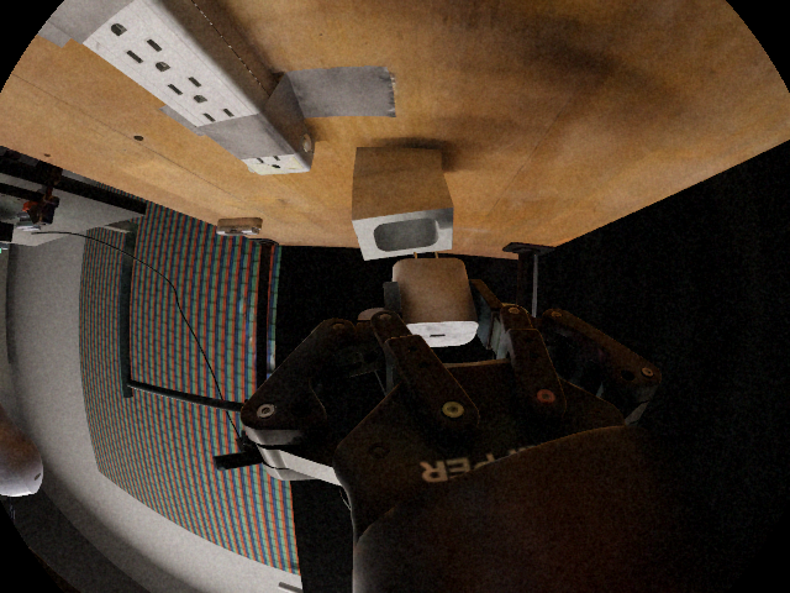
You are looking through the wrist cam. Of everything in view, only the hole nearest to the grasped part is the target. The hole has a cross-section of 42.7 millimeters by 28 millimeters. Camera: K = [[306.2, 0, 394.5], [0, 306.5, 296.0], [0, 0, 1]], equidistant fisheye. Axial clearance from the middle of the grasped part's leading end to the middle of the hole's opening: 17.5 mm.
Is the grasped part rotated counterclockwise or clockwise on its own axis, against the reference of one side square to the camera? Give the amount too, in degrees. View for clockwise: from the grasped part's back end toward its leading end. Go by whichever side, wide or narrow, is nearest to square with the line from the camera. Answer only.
clockwise, 12 degrees
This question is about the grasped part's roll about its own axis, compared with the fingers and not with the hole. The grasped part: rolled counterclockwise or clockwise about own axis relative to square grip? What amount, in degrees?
0 degrees
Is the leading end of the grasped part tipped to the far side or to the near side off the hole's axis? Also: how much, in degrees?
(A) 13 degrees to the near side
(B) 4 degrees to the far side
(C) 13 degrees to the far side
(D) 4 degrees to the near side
B
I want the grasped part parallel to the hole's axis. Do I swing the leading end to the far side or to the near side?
near side
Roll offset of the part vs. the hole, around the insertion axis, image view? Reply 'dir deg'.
cw 8
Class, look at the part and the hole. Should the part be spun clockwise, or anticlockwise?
anticlockwise
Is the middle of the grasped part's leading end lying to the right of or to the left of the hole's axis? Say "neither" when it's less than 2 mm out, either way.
right
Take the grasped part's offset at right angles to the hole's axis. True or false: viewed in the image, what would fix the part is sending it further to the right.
False
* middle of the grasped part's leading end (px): x=424, y=253
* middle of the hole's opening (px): x=406, y=235
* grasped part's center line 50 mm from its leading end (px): x=435, y=323
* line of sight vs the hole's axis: 47 degrees
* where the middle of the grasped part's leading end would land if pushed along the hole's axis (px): x=421, y=233
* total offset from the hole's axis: 10 mm
